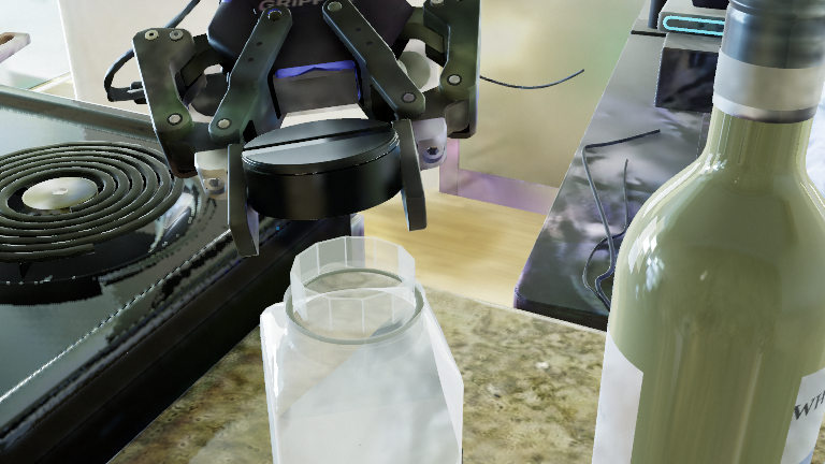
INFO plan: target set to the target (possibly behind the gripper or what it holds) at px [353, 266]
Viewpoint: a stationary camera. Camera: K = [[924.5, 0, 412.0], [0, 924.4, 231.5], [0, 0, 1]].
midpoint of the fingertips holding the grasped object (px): (332, 238)
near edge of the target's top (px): (355, 300)
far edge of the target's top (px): (351, 235)
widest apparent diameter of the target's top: 124 px
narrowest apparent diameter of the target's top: 64 px

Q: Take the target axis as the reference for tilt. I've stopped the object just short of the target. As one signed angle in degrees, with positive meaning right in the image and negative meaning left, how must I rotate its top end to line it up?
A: 5°

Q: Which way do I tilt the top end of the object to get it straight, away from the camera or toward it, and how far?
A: Toward the camera, 7 degrees

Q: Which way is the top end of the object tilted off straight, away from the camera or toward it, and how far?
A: Away from the camera, 7 degrees
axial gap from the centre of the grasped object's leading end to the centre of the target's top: 39.0 mm
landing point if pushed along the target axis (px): (332, 283)
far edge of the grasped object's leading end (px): (327, 168)
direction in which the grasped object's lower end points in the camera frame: [0.11, 0.92, 0.38]
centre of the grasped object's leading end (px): (327, 191)

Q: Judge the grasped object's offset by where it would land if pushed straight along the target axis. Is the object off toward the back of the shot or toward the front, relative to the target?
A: Toward the front

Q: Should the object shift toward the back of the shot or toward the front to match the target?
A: Toward the back
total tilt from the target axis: 9°
